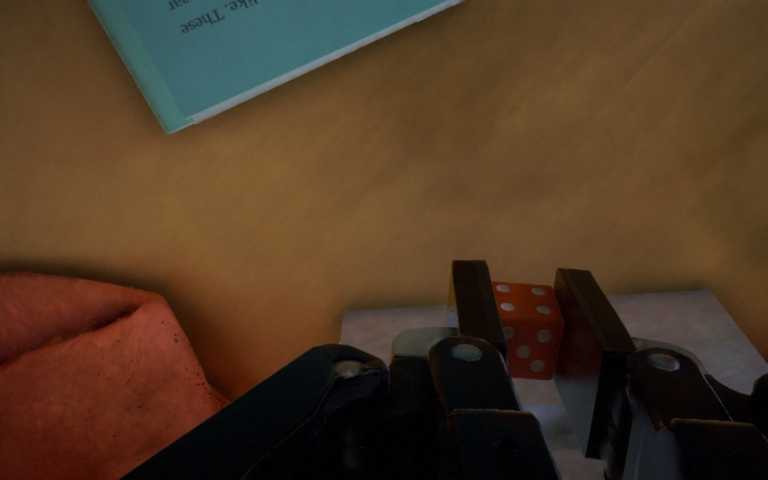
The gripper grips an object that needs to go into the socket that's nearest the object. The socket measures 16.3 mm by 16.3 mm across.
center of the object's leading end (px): (512, 359)
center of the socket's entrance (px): (551, 426)
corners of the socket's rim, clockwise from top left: (509, 406), (581, 402), (598, 448), (519, 452)
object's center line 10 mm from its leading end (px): (520, 319)
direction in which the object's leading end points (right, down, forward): [-0.08, 0.89, 0.45]
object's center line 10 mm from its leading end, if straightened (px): (512, 317)
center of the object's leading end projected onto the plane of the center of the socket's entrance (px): (513, 423)
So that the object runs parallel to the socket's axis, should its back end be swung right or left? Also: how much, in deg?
9° left
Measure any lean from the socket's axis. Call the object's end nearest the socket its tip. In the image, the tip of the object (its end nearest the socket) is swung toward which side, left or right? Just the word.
left
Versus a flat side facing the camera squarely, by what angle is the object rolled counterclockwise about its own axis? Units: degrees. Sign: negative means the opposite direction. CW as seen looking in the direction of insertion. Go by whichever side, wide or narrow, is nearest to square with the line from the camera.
13
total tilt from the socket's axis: 9°
